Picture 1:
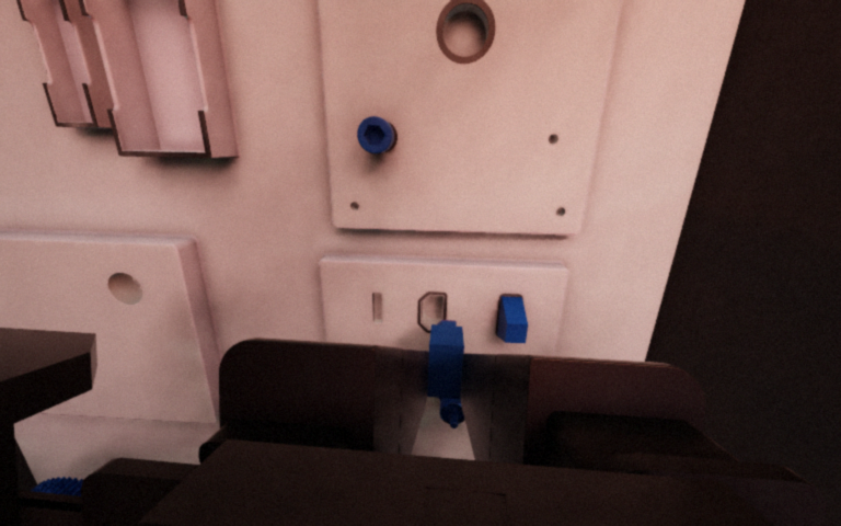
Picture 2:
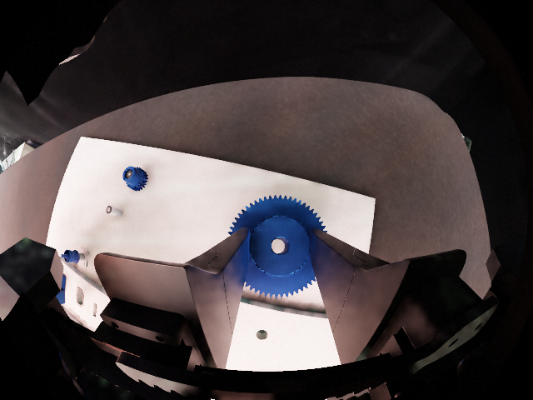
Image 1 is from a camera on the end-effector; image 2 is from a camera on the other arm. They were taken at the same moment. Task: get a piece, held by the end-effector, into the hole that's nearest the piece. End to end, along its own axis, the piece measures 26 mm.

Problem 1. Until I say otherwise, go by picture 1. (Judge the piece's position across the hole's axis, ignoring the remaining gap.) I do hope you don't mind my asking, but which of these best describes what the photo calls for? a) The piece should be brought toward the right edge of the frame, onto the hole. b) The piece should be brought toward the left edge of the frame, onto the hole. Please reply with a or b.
b
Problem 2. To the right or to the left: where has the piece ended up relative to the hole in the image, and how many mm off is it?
To the right, 6 mm
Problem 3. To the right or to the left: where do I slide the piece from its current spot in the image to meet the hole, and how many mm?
To the left, 6 mm
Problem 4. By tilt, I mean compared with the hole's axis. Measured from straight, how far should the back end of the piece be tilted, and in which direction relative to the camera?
5°, away from the camera
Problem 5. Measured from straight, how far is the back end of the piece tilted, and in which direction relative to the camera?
5°, toward the camera
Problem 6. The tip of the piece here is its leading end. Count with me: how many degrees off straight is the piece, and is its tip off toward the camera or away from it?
5 degrees, away from the camera.
